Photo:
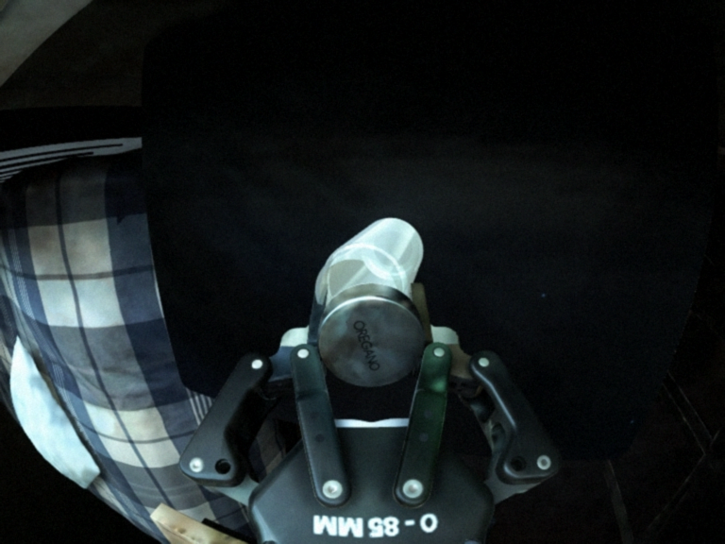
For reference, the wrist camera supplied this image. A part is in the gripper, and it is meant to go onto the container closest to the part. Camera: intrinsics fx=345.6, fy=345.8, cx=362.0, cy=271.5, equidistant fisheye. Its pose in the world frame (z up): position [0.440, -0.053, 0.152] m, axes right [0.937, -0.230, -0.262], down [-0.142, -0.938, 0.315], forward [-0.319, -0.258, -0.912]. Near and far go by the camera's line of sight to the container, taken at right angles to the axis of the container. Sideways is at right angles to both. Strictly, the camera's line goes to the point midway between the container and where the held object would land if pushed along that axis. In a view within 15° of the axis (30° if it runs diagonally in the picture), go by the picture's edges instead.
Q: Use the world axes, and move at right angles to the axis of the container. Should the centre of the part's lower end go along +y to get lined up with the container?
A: yes
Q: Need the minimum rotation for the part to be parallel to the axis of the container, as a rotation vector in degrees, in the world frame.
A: [-6, -14, 0]
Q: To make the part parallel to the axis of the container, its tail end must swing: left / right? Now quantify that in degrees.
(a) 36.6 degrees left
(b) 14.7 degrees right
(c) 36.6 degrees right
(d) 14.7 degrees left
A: d
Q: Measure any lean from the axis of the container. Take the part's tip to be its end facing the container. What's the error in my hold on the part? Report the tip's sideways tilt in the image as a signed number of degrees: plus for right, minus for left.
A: -14.7°
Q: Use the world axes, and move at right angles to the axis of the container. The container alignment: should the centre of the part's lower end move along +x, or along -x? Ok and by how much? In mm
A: 5.6 mm -x
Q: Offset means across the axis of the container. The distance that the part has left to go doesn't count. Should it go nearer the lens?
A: Yes
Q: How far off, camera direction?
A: 6.3 mm too far from the camera.
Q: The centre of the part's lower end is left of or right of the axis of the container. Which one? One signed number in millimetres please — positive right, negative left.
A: 13.2
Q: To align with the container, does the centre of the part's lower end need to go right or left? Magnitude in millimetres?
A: 13.2 mm left
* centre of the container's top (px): [355, 296]
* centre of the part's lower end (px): [370, 329]
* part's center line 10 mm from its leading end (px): [371, 341]
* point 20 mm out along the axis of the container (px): [340, 315]
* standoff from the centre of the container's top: 6.1 mm
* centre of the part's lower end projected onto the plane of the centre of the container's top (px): [373, 322]
